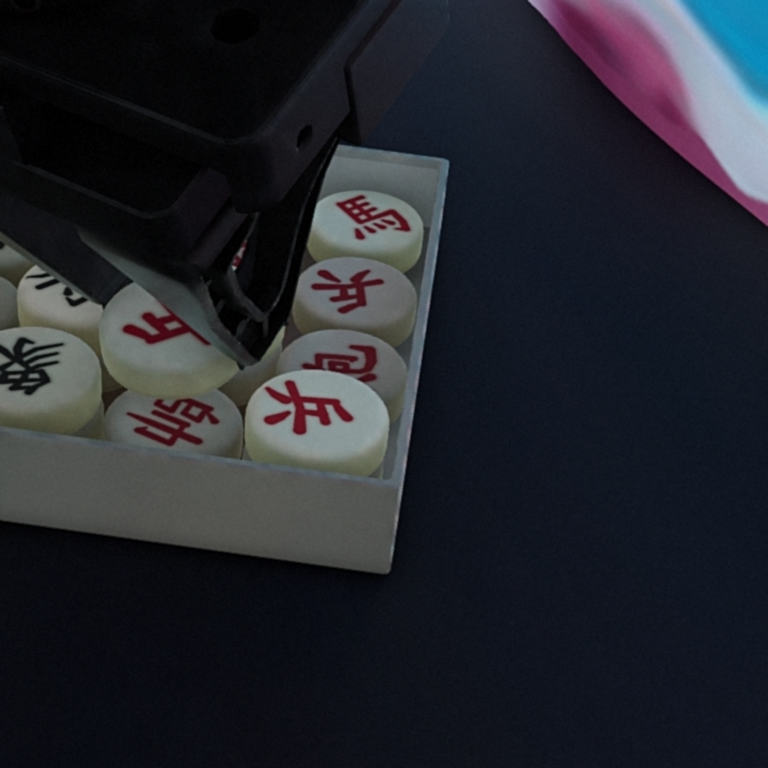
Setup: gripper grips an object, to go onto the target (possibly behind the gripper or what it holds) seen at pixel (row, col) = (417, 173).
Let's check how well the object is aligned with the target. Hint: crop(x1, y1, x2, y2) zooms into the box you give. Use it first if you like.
crop(70, 230, 360, 520)
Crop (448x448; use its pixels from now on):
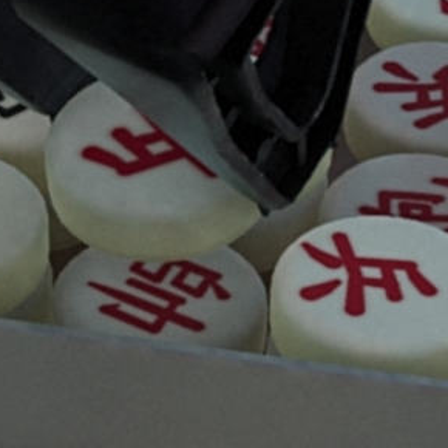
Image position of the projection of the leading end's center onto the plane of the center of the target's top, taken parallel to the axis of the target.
(162, 290)
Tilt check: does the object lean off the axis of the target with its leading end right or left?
Right
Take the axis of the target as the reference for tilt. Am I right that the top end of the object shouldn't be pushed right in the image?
No
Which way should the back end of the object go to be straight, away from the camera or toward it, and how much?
Away from the camera, 7 degrees.
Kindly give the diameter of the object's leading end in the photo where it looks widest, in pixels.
223
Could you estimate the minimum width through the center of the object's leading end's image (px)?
152
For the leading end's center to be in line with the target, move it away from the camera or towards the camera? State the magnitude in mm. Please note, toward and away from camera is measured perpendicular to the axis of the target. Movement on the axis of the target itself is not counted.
0.0 mm
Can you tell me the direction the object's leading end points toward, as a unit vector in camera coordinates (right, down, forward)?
[-0.02, 0.71, 0.71]
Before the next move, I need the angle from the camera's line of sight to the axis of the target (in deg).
50
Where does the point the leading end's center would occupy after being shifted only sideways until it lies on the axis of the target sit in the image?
(161, 189)
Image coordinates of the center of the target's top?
(159, 290)
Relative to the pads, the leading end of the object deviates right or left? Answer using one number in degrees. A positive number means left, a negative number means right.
0
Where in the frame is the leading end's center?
(163, 190)
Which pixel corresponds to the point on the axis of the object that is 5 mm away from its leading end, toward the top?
(160, 159)
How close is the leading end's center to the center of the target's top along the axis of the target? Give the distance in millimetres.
15.5 mm
